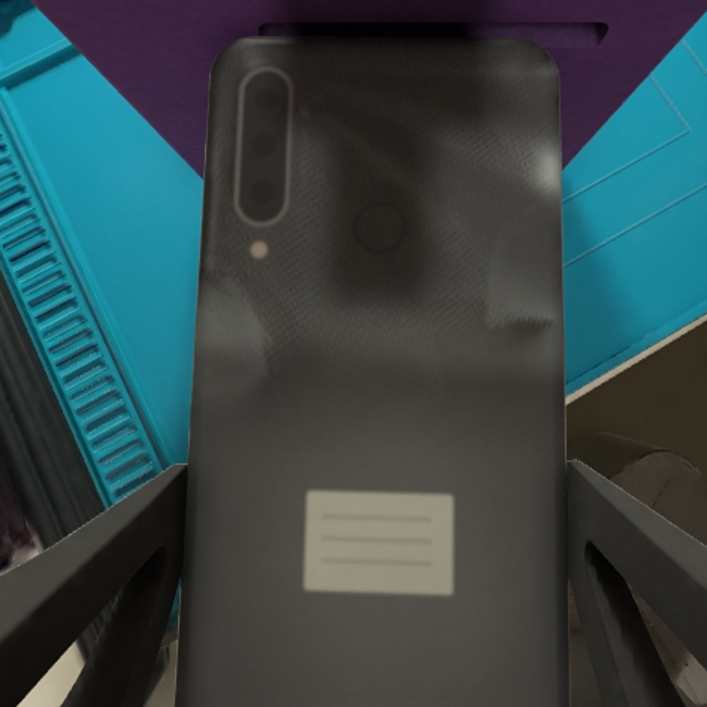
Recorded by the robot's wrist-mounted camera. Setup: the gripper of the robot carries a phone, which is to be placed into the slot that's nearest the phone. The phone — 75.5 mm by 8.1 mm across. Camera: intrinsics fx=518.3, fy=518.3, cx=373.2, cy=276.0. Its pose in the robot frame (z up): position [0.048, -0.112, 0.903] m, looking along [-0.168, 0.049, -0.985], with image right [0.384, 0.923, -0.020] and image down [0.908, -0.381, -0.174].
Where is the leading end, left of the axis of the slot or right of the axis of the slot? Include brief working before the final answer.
Leading end at (384, 42), slot at (431, 35)
Gap along the axis ≈ 1.6 mm
Pushed straight in, it lands at (384, 35)
Its miss has a component of 47.0 px left
Scale that way ≈ 4.54 px/mm
Offset = 47.0 / 4.54 = 10.4 mm
So: Left

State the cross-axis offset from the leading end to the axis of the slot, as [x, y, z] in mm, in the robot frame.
[4.1, 9.5, 0.0]

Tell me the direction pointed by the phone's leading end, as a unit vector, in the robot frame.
[-0.91, 0.40, 0.07]

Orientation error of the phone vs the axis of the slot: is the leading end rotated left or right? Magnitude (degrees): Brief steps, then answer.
Leading end at (384, 42)
50 mm back along its center line: (379, 267)
If it were straight, that would be at (382, 264)
The difference has a component of 3.3 px left
At about 4.82 px/mm, that's 3.3 / 4.82 = 0.7 mm
Its tail end leans asin(0.7 / 50) = 1° that way, so its leading end points right
So: Right, 1°

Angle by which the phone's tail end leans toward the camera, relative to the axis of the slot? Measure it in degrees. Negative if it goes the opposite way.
-4

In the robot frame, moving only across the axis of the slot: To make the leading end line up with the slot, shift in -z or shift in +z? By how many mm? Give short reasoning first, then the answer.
Move right ≈ 10.4 mm, along [0.39, 0.92, 0.04]
Move away from the camera ≈ 0.4 mm, along [0.02, 0.04, -1.00]
z: 10.4 × 0.04 + 0.4 × -1.0 = 0.0 mm
So: 0.0 mm

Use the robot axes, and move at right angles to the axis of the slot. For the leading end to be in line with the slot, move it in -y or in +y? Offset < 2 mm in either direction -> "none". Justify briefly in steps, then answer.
Move right ≈ 10.4 mm, along [0.39, 0.92, 0.04]
Move away from the camera ≈ 0.4 mm, along [0.02, 0.04, -1.00]
y: 10.4 × 0.92 + 0.4 × 0.04 = 9.6 mm
So: +y

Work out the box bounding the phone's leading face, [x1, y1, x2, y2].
[235, 31, 537, 52]

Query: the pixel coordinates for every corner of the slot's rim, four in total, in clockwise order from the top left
(254, 22), (614, 22), (597, 47), (263, 47)

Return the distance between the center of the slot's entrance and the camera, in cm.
12.7 cm

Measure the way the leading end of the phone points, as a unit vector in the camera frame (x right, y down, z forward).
[0.02, -0.99, 0.11]

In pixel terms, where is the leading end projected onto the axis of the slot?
(431, 41)
